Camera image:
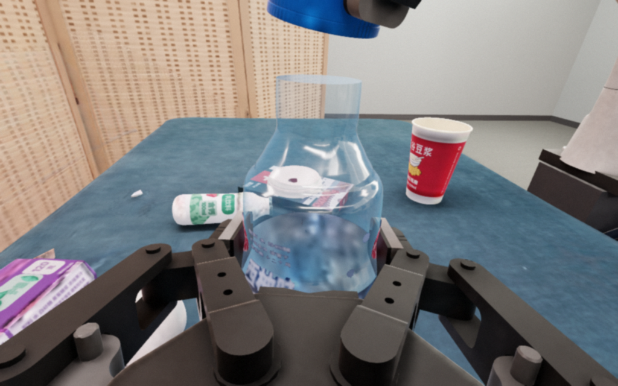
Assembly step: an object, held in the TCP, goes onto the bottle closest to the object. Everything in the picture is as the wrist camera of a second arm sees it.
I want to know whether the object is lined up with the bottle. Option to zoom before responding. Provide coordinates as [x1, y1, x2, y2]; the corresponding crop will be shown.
[230, 0, 400, 170]
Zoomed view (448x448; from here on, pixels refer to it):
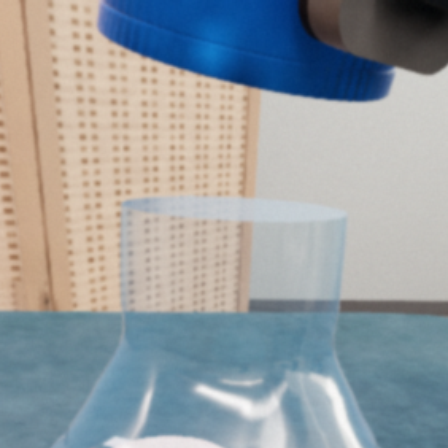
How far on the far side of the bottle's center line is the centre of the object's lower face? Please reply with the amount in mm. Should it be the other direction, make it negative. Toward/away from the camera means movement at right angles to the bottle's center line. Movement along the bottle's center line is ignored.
0
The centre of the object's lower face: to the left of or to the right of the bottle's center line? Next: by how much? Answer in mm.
Right, 1 mm
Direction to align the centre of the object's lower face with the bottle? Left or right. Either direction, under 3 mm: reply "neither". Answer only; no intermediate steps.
neither
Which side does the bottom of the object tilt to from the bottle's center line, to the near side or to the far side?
Far side
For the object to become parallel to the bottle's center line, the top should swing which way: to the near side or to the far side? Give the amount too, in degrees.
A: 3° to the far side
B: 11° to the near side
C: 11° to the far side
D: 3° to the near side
C
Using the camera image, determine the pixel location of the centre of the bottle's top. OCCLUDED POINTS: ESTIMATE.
(234, 206)
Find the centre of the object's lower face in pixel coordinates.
(245, 58)
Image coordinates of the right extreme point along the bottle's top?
(348, 211)
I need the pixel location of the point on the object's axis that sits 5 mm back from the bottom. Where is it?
(253, 16)
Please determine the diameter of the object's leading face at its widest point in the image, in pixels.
299 px
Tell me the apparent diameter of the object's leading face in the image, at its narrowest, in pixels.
47 px
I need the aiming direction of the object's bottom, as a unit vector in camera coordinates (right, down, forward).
[-0.19, 0.76, 0.62]
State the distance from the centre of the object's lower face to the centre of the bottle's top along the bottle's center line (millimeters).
19 mm
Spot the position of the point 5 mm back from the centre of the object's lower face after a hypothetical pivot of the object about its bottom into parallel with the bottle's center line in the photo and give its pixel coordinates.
(247, 15)
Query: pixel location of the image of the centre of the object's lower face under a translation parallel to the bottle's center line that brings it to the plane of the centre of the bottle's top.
(237, 206)
